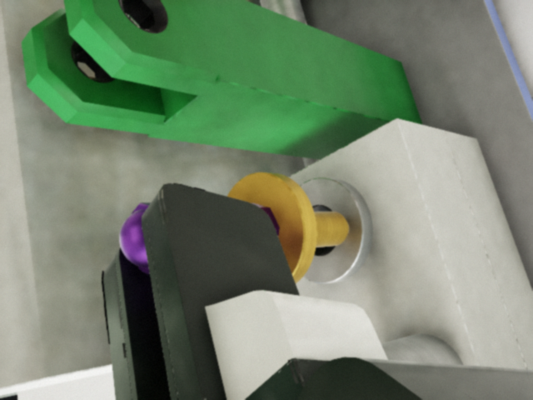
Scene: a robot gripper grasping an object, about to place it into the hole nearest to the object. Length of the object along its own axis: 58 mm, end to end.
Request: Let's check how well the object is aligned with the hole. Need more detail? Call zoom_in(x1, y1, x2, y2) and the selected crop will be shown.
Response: zoom_in(230, 140, 390, 300)
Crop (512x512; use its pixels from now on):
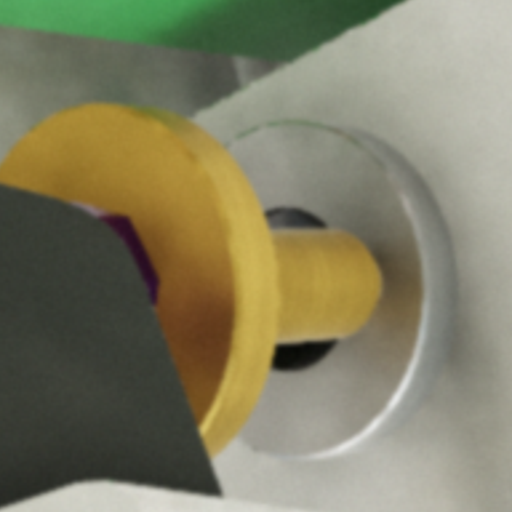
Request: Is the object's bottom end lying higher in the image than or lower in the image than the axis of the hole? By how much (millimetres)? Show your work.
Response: Leading end at x=356, y=282, hole at x=285, y=289
Gap along the axis ≈ 0.5 mm
Pushed straight in, it lands at x=360, y=282
Its miss has a component of 6.0 px up in the image
Scale that way ≈ 13.31 px/mm
Offset = 6.0 / 13.31 = 0.5 mm
Answer: higher, 0.5 mm
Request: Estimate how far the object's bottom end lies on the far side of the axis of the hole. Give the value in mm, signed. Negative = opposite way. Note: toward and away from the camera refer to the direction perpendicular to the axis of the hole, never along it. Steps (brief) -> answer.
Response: Leading end at x=356, y=282, hole at x=285, y=289
Gap along the axis ≈ 0.5 mm
Pushed straight in, it lands at x=360, y=282
Its miss has a component of 75.2 px closer to the camera
Scale that way ≈ 10.56 px/mm
Offset = 75.2 / 10.56 = 7.1 mm
Answer: -7.1
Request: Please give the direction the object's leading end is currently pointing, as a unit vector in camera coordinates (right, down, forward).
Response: [0.69, 0.01, 0.72]
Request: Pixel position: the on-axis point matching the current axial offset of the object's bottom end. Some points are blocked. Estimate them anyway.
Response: x=281, y=289
